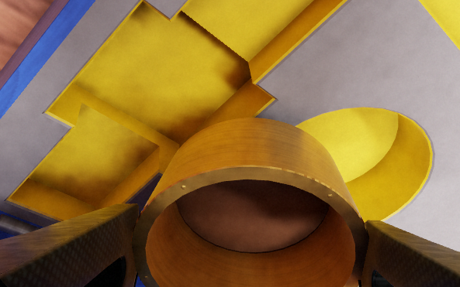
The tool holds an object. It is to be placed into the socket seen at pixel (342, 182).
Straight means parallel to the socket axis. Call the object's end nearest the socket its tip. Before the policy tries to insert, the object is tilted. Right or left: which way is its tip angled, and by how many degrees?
Right, 6 degrees

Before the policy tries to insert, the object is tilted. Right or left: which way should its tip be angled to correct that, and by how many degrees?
Left, 6 degrees

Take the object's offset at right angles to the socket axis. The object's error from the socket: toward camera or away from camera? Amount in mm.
Toward camera, 14 mm.

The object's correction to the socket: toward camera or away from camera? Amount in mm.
Away from camera, 14 mm.

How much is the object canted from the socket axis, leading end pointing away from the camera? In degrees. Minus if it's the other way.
9

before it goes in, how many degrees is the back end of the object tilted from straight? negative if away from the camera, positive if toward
+9°

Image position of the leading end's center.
[253, 190]

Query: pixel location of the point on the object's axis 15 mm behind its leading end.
[252, 227]

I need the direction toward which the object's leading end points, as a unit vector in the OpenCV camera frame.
[0.00, -0.55, 0.83]

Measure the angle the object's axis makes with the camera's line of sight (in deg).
40

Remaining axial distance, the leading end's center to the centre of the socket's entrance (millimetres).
6 mm

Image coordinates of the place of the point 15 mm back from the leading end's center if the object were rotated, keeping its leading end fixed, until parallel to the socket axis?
[260, 232]

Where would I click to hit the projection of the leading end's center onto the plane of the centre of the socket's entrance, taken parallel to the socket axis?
[250, 175]
